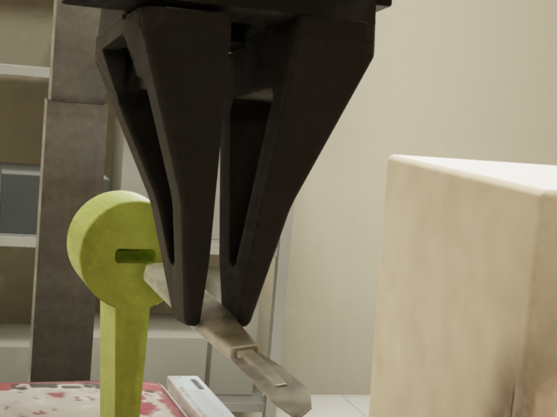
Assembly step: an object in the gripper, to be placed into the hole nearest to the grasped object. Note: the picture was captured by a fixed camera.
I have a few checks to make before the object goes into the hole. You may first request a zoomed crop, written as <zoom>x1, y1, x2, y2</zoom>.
<zoom>100, 210, 200, 310</zoom>
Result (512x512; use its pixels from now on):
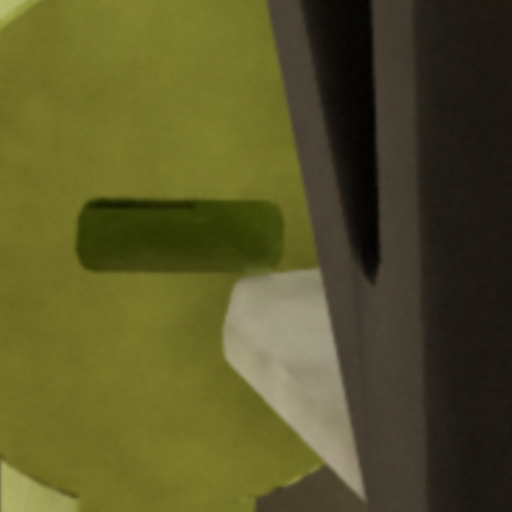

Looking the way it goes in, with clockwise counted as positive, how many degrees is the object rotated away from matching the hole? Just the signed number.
-7

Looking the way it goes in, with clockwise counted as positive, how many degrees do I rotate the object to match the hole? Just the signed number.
+7

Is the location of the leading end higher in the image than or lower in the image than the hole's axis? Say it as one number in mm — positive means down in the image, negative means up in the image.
0.4

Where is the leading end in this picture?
(287, 295)

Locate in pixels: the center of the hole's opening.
(180, 236)

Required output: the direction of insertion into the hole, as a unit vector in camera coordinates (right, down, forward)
[-0.31, -0.13, 0.94]

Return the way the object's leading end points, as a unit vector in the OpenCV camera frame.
[-0.30, -0.14, 0.94]

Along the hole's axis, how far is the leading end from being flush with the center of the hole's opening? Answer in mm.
Can't tell exactly from nearly end-on: roughly 1 to 39 mm. A look from the side would settle it.

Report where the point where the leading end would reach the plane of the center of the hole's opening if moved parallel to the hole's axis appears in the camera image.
(221, 239)
